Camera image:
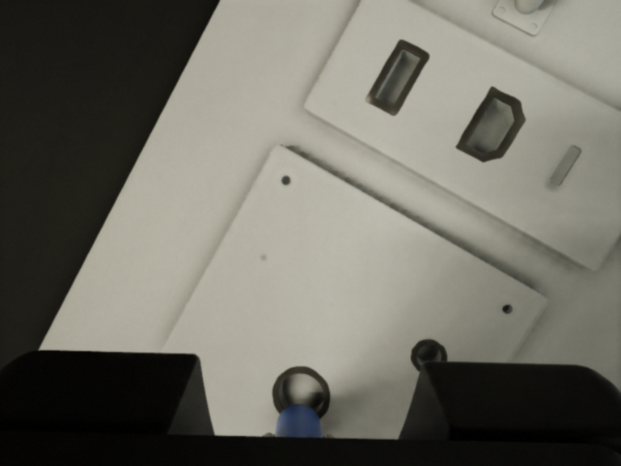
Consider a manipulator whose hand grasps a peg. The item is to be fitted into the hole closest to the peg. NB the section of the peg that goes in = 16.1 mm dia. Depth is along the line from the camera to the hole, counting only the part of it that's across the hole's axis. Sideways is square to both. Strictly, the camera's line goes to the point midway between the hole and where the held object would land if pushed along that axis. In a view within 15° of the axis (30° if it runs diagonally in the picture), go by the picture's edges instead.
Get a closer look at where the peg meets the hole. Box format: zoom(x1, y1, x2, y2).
zoom(240, 296, 410, 466)
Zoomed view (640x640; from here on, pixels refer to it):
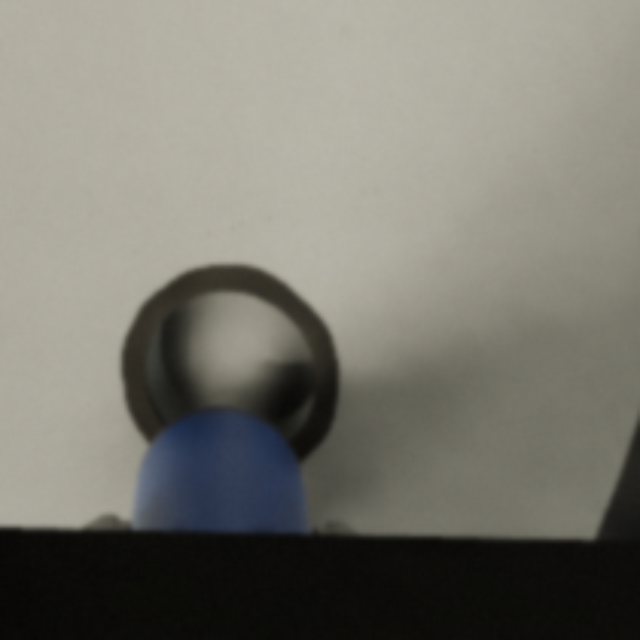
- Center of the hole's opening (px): [229, 377]
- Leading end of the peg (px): [219, 489]
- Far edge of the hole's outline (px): [199, 455]
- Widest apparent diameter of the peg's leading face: 172 px
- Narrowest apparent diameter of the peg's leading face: 166 px
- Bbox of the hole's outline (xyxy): [145, 292, 316, 462]
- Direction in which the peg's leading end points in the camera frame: [-0.02, 0.07, 1.00]
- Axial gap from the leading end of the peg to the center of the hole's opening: 5 mm
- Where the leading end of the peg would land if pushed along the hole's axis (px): [228, 466]
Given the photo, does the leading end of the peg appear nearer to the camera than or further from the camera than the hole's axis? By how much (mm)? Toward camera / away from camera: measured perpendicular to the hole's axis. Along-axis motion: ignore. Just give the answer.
Further, 8 mm
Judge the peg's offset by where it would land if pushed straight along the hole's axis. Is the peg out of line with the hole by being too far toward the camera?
No
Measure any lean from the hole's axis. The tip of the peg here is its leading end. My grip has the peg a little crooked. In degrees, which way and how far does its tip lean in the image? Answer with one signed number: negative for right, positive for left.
6.0°
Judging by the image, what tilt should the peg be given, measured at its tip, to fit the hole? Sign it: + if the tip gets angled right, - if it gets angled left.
6.0°
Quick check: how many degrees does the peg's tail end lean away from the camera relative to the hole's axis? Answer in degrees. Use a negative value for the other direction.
-9.6
